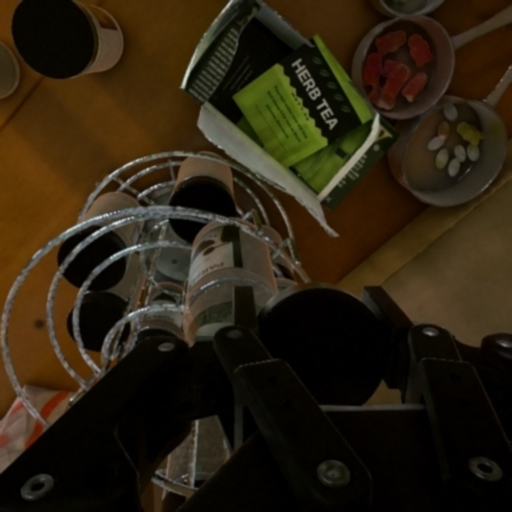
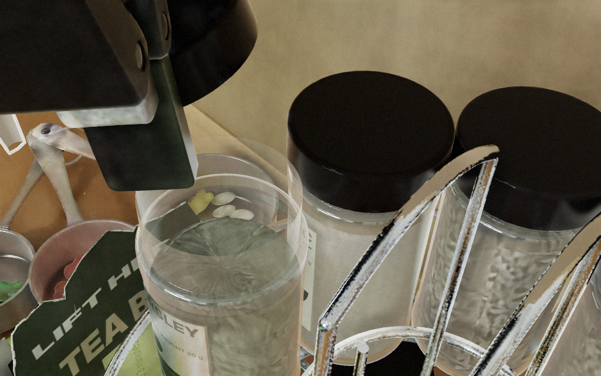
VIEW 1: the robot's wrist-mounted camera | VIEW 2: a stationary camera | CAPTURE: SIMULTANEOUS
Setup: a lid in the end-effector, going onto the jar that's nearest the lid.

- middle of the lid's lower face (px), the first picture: (313, 345)
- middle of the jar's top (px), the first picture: (234, 323)
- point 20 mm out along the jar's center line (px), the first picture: (235, 352)
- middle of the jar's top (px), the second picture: (222, 231)
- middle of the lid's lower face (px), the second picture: (173, 55)
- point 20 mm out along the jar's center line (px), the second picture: (218, 174)
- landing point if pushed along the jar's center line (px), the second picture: (184, 157)
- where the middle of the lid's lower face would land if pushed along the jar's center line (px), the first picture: (297, 295)
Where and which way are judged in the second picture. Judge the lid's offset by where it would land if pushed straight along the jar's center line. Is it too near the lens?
No
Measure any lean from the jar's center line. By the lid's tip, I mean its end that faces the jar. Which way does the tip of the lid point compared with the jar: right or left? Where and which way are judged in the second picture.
Right
